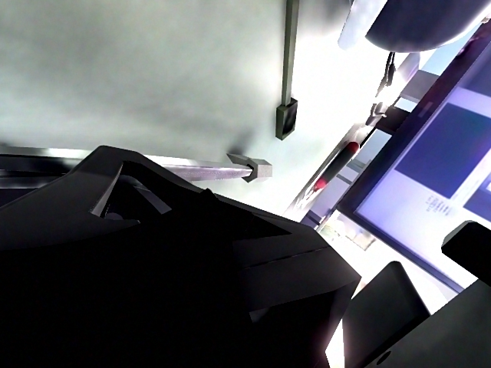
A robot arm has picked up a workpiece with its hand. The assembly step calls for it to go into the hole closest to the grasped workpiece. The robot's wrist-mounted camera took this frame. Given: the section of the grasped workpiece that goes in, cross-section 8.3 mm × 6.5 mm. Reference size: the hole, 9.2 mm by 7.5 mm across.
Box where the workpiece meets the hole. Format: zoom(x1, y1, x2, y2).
zoom(190, 120, 290, 220)
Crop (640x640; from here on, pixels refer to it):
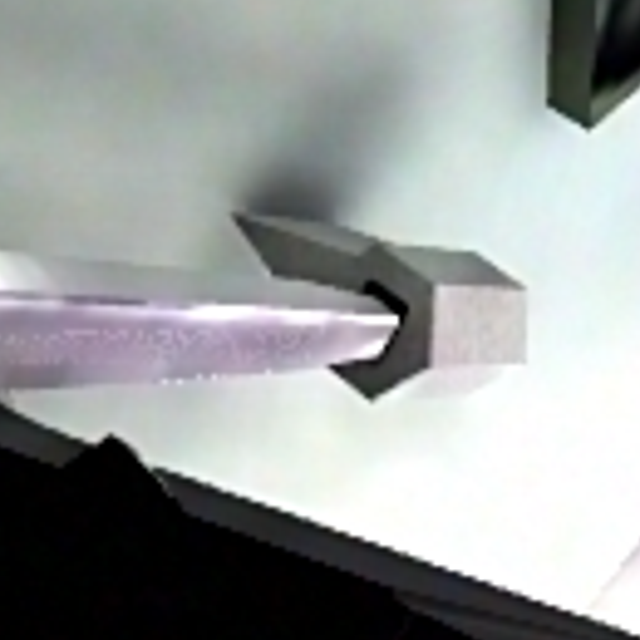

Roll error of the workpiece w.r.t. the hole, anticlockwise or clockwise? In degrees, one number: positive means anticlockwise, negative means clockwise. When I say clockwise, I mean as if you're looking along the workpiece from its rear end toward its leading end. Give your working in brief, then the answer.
Across its leading end, its midline runs from (362, 346) to (389, 307)
Matched to the hole, that would run from (364, 348) to (387, 305)
So it's rolled about 7° clockwise
Answer: -7

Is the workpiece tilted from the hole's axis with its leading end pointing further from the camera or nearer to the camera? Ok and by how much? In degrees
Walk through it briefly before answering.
Leading end at (375, 327)
50 mm back along its center line: (73, 323)
If it were straight, that would be at (71, 325)
The difference has a component of 1.8 px nearer to the camera
At about 7.88 px/mm, that's 1.8 / 7.88 = 0.2 mm
Its rear end leans asin(0.2 / 50) = 0° that way
Answer: 0 degrees

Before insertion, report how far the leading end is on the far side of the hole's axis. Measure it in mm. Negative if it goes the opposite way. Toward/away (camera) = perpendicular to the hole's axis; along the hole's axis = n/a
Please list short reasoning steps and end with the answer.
Leading end at (375, 327), hole at (372, 322)
Gap along the axis ≈ 4.9 mm
Pushed straight in, it lands at (397, 327)
Its miss has a component of 24.5 px nearer to the camera
Scale that way ≈ 6.78 px/mm
Offset = 24.5 / 6.78 = 3.6 mm
Answer: -3.6
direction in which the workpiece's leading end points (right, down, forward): [0.56, -0.04, 0.83]
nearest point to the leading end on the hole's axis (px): (350, 322)
